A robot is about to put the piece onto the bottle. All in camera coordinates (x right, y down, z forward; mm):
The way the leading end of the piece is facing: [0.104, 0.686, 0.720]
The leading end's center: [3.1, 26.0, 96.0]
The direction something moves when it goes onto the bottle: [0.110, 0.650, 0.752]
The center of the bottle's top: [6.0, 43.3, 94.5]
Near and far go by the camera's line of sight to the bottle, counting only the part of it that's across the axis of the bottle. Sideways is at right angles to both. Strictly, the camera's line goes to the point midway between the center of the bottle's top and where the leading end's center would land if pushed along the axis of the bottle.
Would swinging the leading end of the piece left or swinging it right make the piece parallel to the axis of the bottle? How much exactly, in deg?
1° right
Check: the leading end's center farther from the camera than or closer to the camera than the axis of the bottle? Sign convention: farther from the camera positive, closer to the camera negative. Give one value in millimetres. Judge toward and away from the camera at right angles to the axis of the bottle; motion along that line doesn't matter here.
14.2
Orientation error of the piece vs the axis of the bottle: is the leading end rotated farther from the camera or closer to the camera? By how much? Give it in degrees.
3° closer
